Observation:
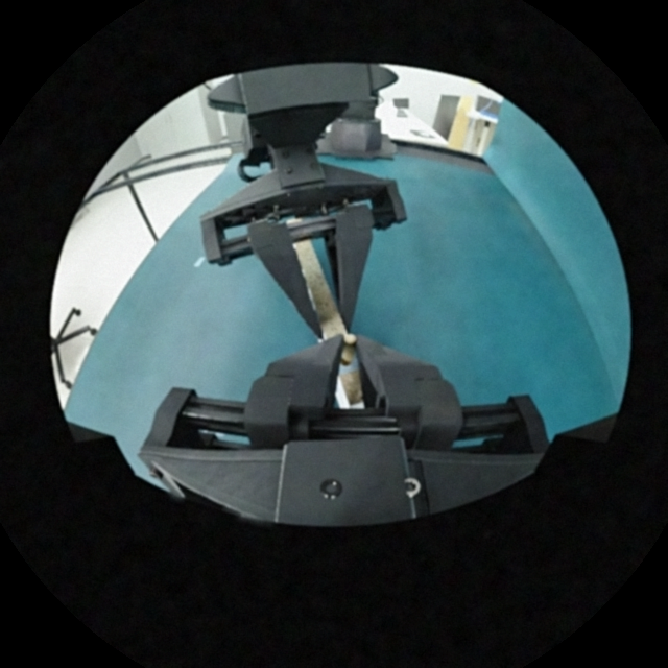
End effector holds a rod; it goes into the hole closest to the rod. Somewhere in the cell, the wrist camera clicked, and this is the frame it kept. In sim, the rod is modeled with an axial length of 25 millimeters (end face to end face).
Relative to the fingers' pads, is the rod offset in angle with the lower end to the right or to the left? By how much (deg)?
0°

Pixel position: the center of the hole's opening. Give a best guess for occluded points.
(345, 361)

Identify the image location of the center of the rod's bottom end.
(348, 357)

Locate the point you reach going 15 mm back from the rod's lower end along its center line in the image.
(349, 346)

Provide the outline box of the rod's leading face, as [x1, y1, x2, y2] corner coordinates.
[342, 352, 354, 362]

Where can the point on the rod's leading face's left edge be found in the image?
(342, 356)

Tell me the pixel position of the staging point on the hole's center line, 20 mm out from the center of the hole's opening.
(346, 347)

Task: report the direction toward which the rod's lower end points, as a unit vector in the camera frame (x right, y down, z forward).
[0.00, 0.53, 0.85]

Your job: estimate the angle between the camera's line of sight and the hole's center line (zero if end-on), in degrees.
27

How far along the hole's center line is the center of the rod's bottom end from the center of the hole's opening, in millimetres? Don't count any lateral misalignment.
5.7 mm

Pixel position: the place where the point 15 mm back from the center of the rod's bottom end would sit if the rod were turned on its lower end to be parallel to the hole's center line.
(349, 346)

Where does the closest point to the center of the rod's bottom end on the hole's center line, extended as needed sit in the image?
(346, 358)
